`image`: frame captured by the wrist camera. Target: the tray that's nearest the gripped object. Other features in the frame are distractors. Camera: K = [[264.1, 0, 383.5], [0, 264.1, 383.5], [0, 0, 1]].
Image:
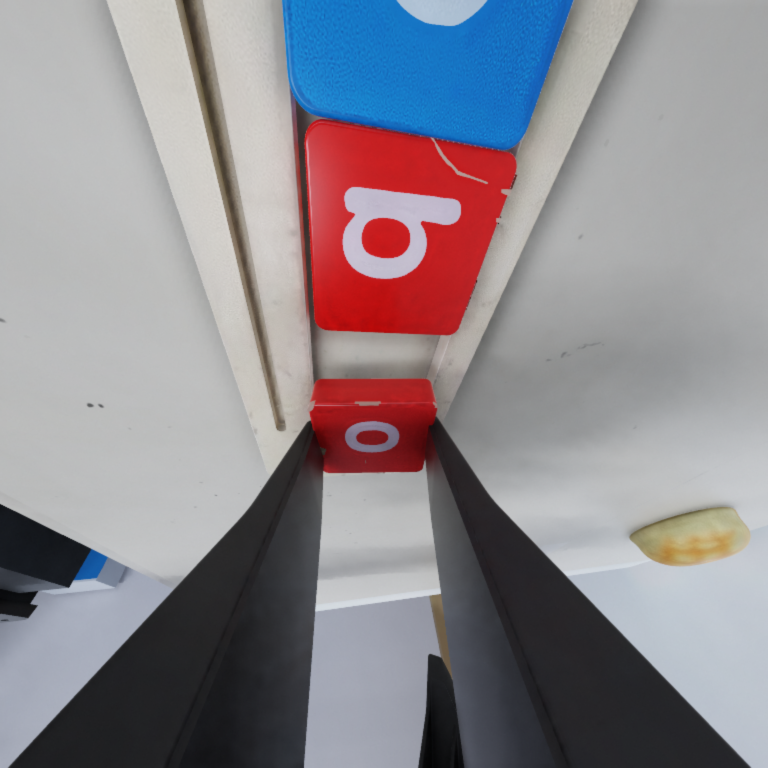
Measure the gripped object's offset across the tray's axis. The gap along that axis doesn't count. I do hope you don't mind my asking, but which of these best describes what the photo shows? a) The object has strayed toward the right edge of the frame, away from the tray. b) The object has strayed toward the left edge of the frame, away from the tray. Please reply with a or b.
a
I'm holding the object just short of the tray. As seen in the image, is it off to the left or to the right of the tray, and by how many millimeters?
To the right, 1 mm
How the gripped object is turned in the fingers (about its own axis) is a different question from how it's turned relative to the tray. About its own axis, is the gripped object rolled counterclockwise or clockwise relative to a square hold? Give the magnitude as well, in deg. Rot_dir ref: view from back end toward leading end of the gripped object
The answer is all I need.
Clockwise, 3 degrees
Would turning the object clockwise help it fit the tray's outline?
Yes.
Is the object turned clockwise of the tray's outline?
No.
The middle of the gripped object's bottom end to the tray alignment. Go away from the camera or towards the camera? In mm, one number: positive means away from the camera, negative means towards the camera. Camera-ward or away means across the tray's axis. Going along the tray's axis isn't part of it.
+2
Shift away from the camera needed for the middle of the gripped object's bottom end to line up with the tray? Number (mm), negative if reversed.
+2
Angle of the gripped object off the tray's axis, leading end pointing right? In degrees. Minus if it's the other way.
+5
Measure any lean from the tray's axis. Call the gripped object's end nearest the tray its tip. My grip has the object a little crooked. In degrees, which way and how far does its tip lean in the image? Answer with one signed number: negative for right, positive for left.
-5°
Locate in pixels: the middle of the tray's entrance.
[370, 414]
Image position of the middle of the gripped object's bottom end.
[372, 417]
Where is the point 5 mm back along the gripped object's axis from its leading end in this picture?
[373, 431]
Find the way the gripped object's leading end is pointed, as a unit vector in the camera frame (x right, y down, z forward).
[-0.04, -0.67, 0.74]
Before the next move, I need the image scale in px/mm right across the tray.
3.2
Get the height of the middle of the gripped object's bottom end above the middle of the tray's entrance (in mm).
3 mm
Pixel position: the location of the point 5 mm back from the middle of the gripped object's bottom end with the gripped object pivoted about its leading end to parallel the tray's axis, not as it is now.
[374, 431]
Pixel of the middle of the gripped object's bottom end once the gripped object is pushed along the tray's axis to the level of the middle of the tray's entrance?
[372, 410]
